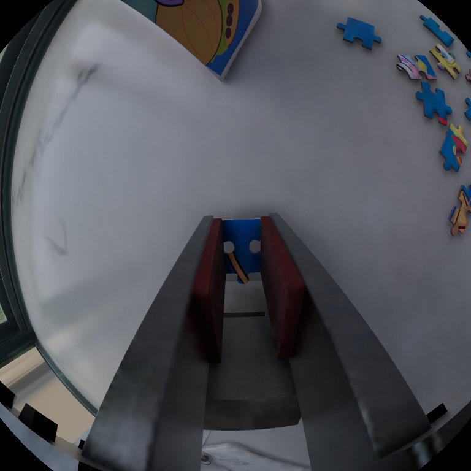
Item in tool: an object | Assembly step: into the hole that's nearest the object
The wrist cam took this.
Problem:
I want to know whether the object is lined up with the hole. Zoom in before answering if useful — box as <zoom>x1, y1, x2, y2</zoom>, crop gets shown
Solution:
<zoom>170, 180, 320, 330</zoom>
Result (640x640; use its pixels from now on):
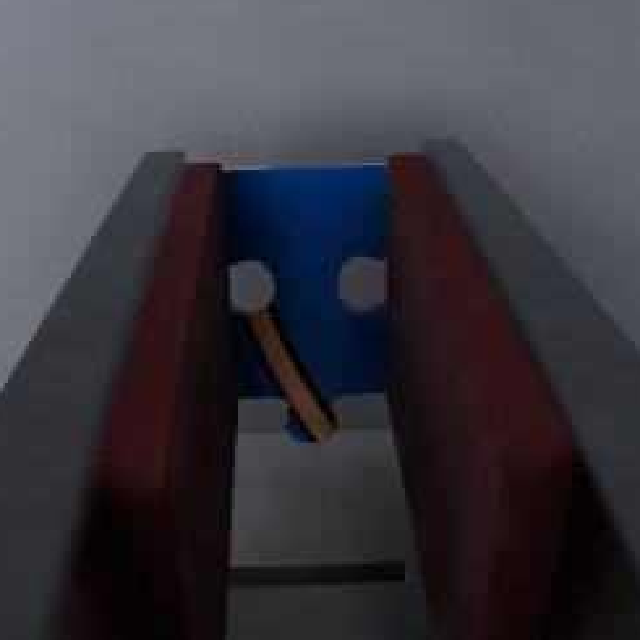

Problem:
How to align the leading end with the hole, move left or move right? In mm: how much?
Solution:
left, 0.2 mm
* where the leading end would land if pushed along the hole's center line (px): (312, 510)
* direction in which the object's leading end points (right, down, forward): [0.05, 0.97, 0.22]

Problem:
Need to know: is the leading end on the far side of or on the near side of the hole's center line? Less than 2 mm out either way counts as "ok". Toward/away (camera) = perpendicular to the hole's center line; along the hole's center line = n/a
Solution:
far side

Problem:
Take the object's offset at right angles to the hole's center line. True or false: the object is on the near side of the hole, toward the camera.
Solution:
False
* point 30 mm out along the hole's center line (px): (308, 220)

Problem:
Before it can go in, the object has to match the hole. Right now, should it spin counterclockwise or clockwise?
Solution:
counterclockwise
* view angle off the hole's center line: 55 degrees
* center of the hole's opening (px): (311, 575)
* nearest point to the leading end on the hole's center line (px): (310, 498)
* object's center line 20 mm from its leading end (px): (303, 223)

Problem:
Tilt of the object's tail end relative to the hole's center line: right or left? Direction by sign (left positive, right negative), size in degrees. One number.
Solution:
2

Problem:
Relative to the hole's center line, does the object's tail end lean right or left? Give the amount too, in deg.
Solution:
left, 2 degrees
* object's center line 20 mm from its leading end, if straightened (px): (310, 222)
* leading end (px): (312, 439)
